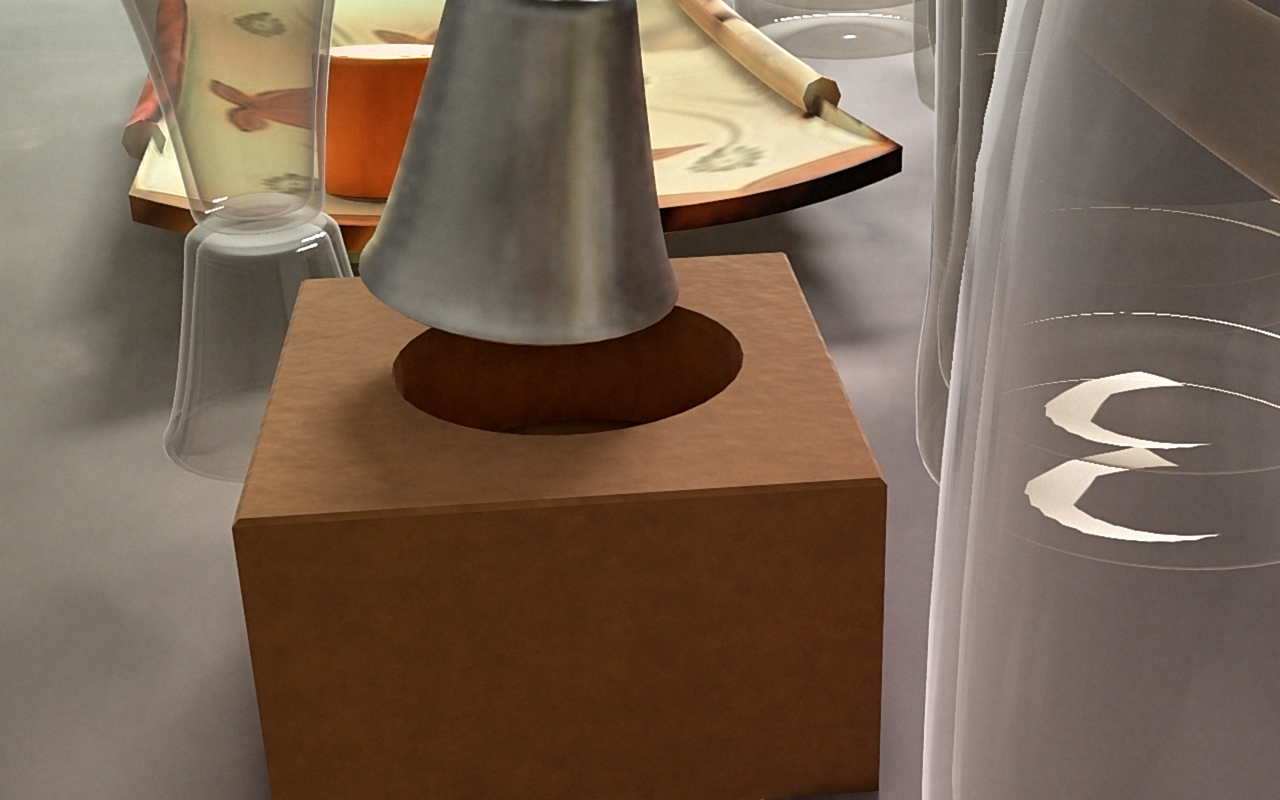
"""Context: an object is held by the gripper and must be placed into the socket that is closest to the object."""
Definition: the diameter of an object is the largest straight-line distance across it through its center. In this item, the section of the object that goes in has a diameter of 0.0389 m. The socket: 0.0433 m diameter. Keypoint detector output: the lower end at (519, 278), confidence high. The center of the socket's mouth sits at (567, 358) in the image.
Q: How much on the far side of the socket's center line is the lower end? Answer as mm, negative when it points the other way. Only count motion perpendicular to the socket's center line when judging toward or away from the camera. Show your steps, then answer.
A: Lower end at (519, 278), socket at (567, 358)
Gap along the axis ≈ 10.2 mm
Pushed straight in, it lands at (525, 355)
Its miss has a component of 6.1 px further from the camera
Scale that way ≈ 3.16 px/mm
Offset = 6.1 / 3.16 = 1.9 mm
Answer: +1.9
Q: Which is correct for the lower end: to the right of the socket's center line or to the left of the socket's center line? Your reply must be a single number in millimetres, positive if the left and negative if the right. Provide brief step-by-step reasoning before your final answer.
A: Lower end at (519, 278), socket at (567, 358)
Gap along the axis ≈ 10.2 mm
Pushed straight in, it lands at (525, 355)
Its miss has a component of 42.5 px to the left
Scale that way ≈ 8.07 px/mm
Offset = 42.5 / 8.07 = 5.3 mm
Answer: +5.3
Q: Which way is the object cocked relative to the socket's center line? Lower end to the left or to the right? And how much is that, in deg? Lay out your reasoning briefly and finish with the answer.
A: Lower end at (519, 278)
30 mm back along its center line: (540, 38)
If it were straight, that would be at (503, 34)
The difference has a component of 35.9 px to the right
At about 8.73 px/mm, that's 35.9 / 8.73 = 4.1 mm
Its tail end leans asin(4.1 / 30) = 8° that way, so its lower end points to the left
Answer: 8° left
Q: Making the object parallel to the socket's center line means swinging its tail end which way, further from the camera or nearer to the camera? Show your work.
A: If it were straight, the object would be seen about 69° from end-on
It's seen about 66° from end-on
Its tail end leans 69 - 66 = 3° nearer to the camera, so its lower end points further from the camera
Answer: Further
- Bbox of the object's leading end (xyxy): [358, 218, 677, 348]
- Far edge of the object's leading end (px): (519, 219)
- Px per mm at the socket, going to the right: 8.1
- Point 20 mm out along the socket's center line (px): (559, 204)
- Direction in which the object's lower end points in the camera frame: [-0.11, 0.88, 0.46]
